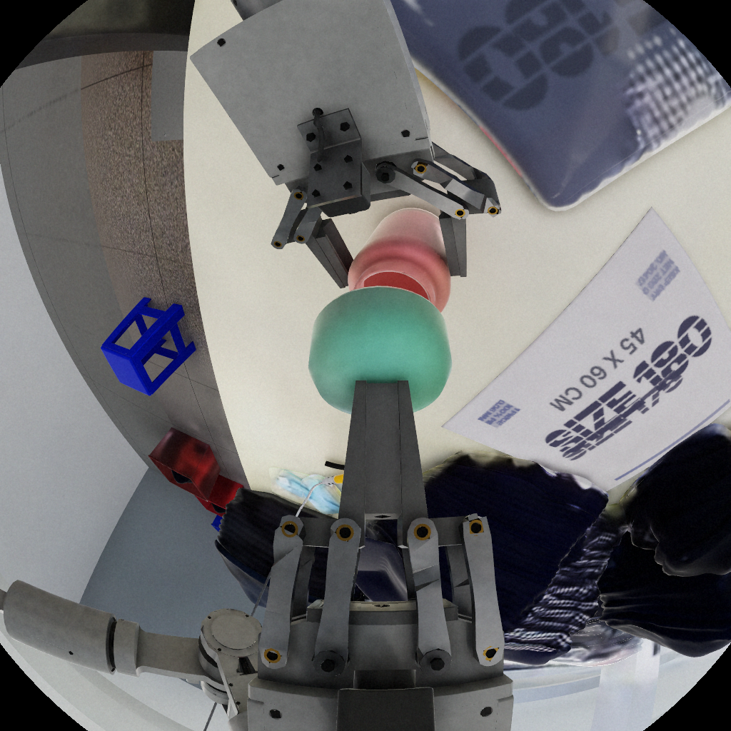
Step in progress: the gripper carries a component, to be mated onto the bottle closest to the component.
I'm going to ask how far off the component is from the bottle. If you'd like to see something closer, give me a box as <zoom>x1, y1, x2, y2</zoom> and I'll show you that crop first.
<zoom>260, 140, 530, 410</zoom>
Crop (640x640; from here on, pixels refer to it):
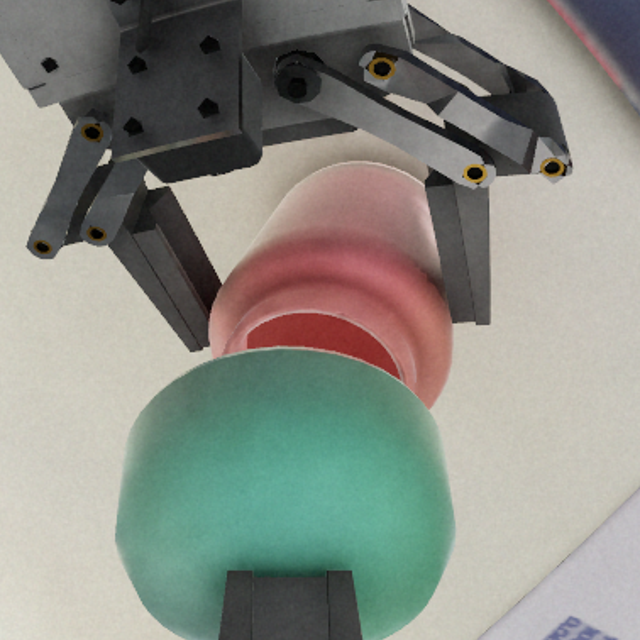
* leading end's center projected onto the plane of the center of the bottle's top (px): (319, 363)
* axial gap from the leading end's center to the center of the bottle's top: 47 mm

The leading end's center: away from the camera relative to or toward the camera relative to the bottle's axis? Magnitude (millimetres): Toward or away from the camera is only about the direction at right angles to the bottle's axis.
toward, 9 mm

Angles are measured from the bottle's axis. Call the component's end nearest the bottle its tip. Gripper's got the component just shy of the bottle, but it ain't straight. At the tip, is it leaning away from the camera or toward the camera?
Toward

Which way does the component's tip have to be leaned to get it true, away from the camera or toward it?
Away
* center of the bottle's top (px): (314, 389)
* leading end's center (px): (284, 465)

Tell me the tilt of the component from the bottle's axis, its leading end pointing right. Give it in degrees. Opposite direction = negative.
-14.2
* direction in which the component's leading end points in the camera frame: [0.02, -0.78, 0.63]
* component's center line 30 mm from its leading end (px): (286, 569)
